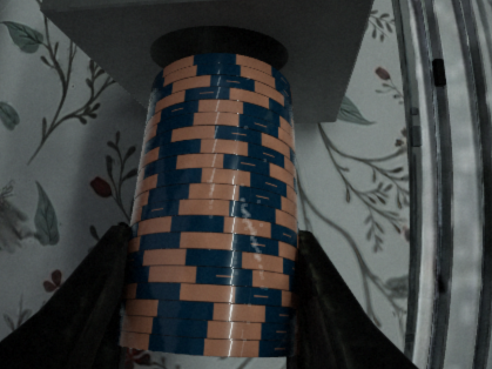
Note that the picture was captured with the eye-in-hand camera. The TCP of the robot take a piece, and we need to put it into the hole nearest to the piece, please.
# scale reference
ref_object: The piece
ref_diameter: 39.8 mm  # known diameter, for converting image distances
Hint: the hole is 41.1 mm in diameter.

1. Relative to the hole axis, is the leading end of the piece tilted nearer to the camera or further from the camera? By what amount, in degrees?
16° further
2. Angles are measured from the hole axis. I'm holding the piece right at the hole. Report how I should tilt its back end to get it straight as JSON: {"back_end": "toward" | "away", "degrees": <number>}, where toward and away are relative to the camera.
{"back_end": "away", "degrees": 16}
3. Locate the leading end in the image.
(221, 97)
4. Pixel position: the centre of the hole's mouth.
(218, 58)
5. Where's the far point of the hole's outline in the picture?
(218, 82)
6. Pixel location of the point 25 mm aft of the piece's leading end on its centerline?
(217, 179)
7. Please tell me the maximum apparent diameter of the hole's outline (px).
138
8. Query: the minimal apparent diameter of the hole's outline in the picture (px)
56
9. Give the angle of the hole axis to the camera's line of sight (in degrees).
67
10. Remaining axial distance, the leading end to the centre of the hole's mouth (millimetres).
12.5 mm
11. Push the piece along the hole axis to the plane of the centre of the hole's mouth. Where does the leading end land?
(223, 57)
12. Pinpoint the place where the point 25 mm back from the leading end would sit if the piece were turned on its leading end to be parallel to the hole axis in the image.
(217, 186)
